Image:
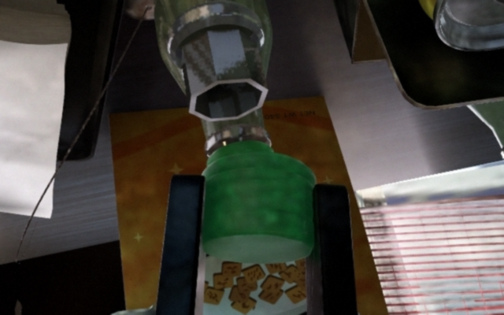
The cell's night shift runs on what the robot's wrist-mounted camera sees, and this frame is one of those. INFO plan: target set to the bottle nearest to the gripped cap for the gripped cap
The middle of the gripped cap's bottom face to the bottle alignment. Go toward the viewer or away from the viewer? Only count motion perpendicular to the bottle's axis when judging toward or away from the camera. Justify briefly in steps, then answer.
Leading end at (258, 173), bottle at (228, 101)
Gap along the axis ≈ 21.4 mm
Pushed straight on, it lands at (241, 93)
Its miss has a component of 5.0 px toward the viewer
Scale that way ≈ 2.06 px/mm
Offset = 5.0 / 2.06 = 2.4 mm
Answer: Away
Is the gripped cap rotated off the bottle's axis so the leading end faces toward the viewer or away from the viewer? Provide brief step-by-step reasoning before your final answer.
Leading end at (258, 173)
10 mm back along its center line: (257, 214)
If it were straight, that would be at (267, 214)
The difference has a component of 0.7 px toward the viewer
At about 1.32 px/mm, that's 0.7 / 1.32 = 0.5 mm
Its rear end leans asin(0.5 / 10) = 3° that way, so its leading end points away from the viewer
Answer: Away
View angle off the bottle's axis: 60 deg
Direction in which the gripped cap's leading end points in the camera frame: [0.03, -0.90, 0.43]
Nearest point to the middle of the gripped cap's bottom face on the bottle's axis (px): (244, 180)
